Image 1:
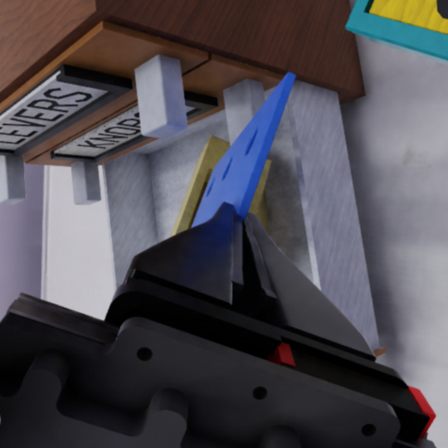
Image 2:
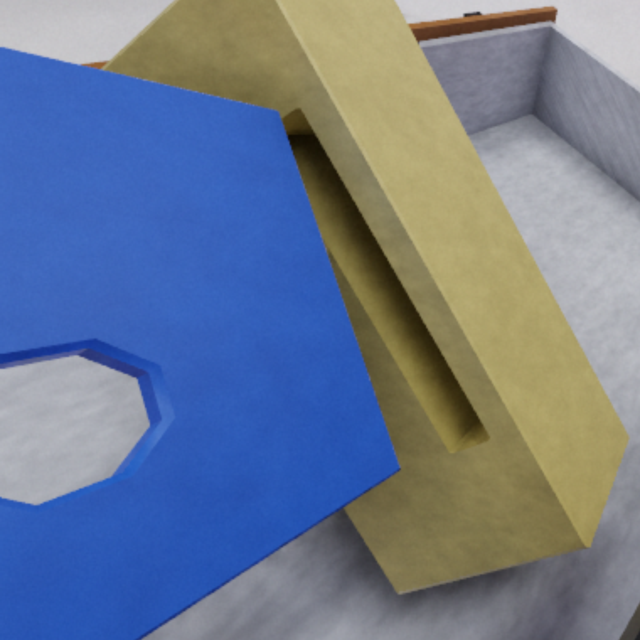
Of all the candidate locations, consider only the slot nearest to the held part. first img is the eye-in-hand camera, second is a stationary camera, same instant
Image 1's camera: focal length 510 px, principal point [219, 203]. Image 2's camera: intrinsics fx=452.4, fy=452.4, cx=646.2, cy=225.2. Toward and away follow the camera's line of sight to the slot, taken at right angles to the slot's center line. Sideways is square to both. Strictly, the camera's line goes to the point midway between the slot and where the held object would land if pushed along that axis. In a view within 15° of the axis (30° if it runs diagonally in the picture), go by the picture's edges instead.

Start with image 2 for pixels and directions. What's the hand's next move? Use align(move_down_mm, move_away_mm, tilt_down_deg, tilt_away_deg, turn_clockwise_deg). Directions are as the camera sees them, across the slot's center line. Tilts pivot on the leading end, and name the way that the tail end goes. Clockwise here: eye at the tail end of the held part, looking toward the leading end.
align(3.6, 1.8, 13, 1, 0)

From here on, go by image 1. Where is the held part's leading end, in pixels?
[200, 209]

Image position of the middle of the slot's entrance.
[201, 210]

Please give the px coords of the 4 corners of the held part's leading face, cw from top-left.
[213, 168], [218, 170], [187, 252], [182, 251]

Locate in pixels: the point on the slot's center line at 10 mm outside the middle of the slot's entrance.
[206, 205]

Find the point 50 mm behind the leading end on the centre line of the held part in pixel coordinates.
[216, 194]

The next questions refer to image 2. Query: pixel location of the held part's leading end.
[330, 285]

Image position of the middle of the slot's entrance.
[379, 290]

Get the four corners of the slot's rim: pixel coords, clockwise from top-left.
[261, 133], [299, 105], [491, 439], [450, 454]

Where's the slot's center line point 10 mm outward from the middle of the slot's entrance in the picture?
[323, 316]

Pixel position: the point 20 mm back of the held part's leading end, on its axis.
[132, 311]

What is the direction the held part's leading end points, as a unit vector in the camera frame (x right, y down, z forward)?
[0.27, 0.00, 0.96]

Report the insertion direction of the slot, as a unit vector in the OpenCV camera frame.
[0.20, -0.22, 0.95]

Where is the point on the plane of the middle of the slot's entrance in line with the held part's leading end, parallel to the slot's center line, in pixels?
[377, 266]

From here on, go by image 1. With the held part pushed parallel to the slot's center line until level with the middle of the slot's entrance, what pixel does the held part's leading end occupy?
[196, 214]

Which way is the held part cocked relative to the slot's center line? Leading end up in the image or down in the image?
Up

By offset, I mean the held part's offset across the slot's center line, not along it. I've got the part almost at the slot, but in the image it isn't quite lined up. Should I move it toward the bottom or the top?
top

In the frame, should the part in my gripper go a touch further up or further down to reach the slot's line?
up
